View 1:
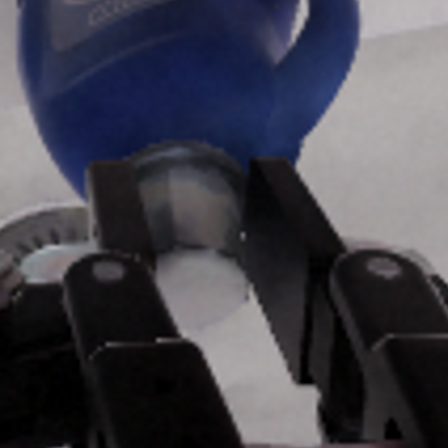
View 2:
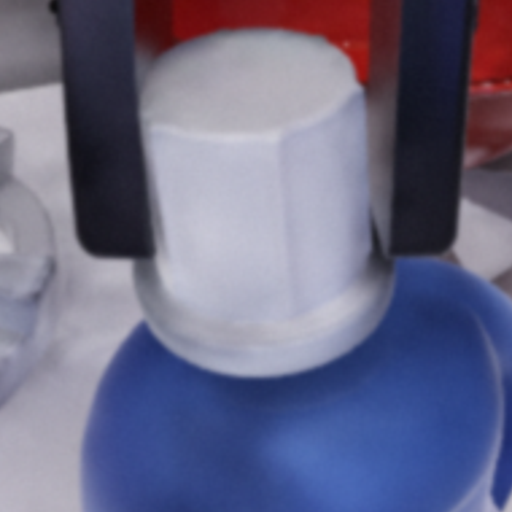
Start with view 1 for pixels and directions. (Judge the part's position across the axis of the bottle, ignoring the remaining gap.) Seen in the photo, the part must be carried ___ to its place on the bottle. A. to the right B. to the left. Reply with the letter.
A

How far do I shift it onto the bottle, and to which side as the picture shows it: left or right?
2 mm to the right

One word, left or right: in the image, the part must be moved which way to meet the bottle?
right

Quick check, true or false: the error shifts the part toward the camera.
True

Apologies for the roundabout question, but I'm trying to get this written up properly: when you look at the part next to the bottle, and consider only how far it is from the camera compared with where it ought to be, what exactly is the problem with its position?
It's too close to the camera
